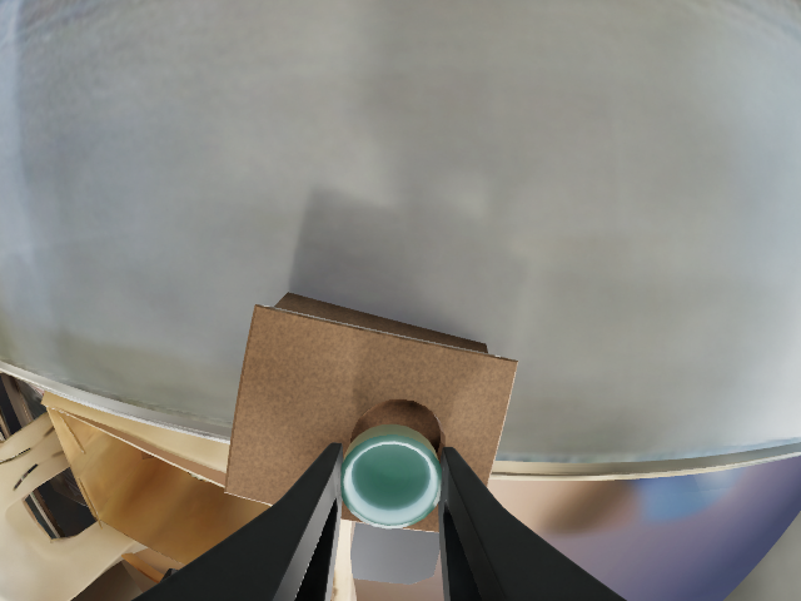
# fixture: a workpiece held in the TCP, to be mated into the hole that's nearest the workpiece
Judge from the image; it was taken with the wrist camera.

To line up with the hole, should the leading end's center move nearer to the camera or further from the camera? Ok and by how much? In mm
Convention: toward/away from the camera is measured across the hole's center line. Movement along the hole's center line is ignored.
3.5 mm nearer

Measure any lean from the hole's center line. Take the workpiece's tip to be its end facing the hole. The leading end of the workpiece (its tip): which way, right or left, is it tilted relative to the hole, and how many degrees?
Right, 5°

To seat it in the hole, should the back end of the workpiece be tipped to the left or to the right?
right

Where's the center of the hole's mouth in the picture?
[398, 445]

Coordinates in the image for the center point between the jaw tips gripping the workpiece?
[391, 461]

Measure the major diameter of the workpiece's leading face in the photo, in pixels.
96

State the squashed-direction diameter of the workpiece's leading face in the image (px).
87

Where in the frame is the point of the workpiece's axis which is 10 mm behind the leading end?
[391, 482]

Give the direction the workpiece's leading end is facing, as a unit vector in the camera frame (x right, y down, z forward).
[-0.03, 0.05, 1.00]

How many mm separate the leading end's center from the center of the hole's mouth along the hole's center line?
8.7 mm

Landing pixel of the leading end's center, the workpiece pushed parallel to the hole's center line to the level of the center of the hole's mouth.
[388, 459]
